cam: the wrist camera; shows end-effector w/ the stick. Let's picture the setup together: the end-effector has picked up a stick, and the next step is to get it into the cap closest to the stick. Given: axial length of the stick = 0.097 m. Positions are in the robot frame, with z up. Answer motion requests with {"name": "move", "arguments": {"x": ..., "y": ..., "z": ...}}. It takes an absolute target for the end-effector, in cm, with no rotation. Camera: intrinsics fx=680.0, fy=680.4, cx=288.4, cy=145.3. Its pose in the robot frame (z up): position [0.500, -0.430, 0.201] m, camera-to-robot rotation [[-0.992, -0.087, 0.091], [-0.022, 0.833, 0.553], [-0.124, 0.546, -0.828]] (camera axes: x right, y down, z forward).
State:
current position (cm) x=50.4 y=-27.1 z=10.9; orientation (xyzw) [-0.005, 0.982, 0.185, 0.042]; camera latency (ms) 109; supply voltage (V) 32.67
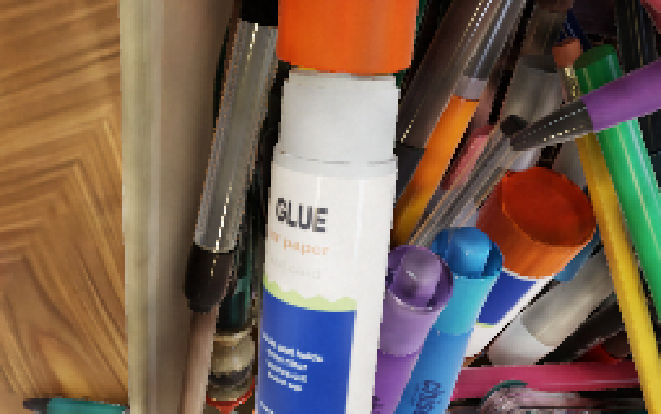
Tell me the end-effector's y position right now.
-27.1
